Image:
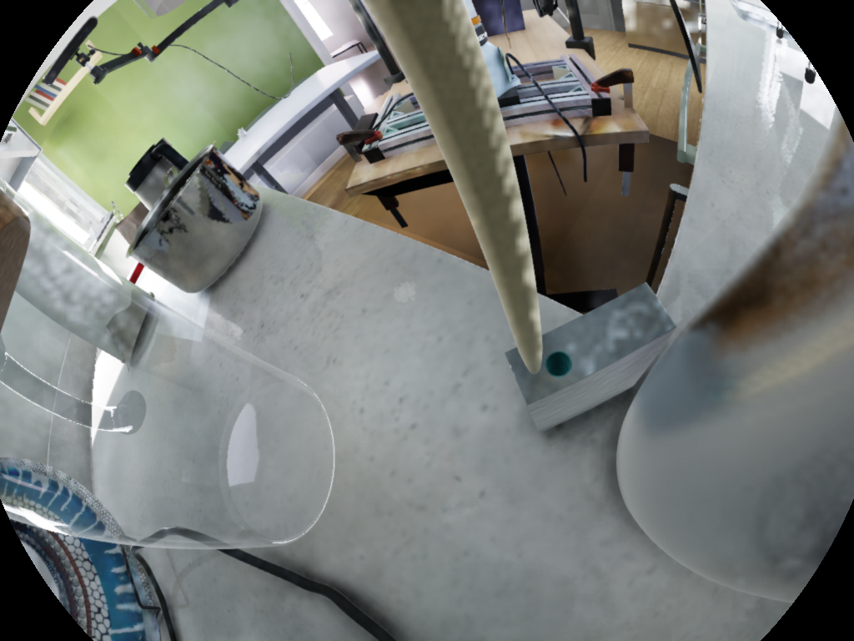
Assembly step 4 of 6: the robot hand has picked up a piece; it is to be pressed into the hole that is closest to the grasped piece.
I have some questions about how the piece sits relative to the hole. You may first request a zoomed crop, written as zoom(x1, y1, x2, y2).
zoom(460, 310, 570, 420)
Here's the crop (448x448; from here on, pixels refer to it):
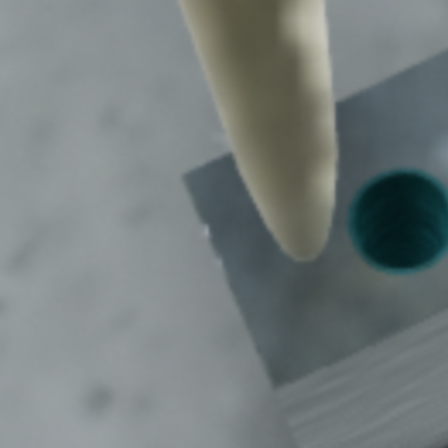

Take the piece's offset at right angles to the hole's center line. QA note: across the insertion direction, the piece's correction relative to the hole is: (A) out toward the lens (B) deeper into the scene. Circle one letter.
B

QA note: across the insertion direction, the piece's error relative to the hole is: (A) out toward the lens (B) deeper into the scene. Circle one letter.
A

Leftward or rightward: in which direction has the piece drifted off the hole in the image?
Leftward

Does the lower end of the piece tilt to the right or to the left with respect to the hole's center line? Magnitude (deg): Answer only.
left, 1 degree

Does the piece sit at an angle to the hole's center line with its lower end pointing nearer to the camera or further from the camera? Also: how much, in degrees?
further, 1 degree
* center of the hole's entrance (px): (402, 220)
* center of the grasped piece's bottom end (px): (304, 244)
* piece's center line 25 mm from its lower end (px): (270, 77)
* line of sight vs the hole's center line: 19 degrees
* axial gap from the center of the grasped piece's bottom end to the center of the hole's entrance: 3.0 mm
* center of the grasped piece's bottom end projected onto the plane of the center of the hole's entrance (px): (308, 258)
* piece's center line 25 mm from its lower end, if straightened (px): (261, 72)
